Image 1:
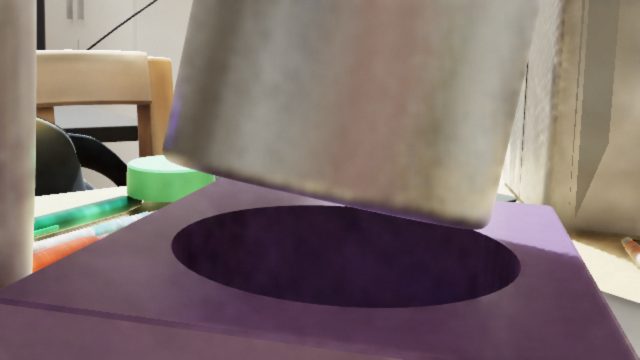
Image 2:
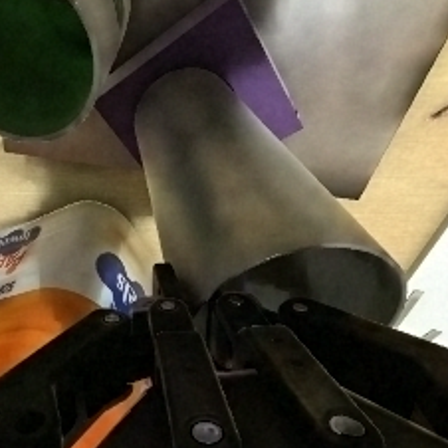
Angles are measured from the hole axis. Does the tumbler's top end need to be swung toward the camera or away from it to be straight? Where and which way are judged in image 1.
The top end needs to be swung toward the camera.
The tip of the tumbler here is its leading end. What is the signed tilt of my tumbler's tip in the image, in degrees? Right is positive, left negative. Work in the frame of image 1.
-9°
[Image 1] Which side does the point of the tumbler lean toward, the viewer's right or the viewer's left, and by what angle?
The viewer's left, 9°
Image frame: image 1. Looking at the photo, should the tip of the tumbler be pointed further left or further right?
It should be pointed further right.
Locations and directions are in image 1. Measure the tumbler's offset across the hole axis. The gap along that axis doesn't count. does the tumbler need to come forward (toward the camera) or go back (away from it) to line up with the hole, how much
forward, 1.6 mm
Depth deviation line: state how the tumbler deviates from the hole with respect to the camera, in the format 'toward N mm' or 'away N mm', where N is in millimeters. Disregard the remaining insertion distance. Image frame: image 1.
away 1.6 mm
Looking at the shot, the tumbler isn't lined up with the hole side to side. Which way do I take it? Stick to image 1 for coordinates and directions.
Right
